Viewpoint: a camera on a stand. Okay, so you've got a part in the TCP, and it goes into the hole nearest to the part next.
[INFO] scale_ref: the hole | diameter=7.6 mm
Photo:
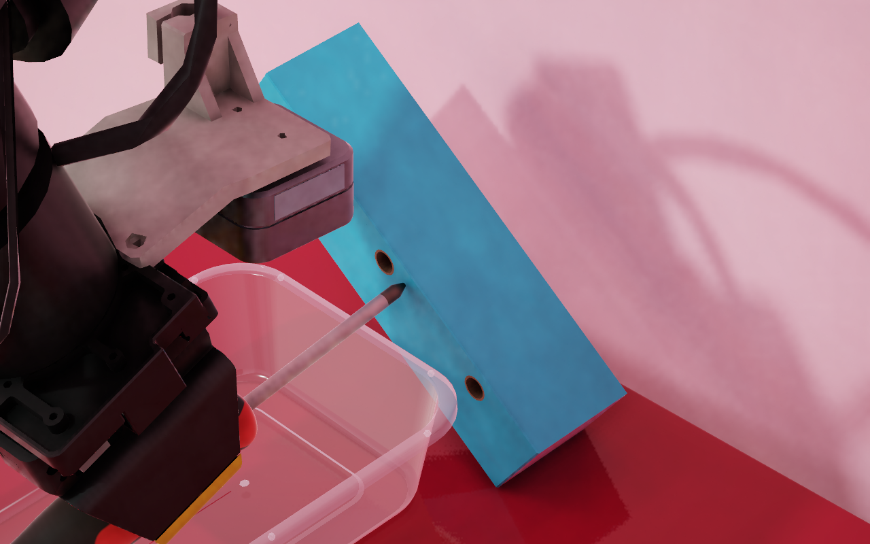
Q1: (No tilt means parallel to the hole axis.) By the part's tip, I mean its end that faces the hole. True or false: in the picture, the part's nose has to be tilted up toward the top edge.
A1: False

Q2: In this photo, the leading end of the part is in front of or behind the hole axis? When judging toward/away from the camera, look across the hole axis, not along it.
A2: in front

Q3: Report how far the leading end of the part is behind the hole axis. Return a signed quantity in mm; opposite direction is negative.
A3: -4.7

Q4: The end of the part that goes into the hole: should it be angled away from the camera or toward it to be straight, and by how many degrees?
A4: Away from the camera, 5°

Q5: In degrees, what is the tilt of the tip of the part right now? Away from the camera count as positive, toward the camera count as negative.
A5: -5°
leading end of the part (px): [404, 284]
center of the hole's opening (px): [384, 262]
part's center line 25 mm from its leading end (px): [346, 328]
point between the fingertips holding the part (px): [155, 490]
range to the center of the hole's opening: 88.1 cm
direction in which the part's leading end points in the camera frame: [0.72, -0.55, 0.43]

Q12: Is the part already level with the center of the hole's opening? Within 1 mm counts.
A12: yes
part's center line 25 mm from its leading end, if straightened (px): [345, 320]
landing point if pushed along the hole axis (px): [405, 283]
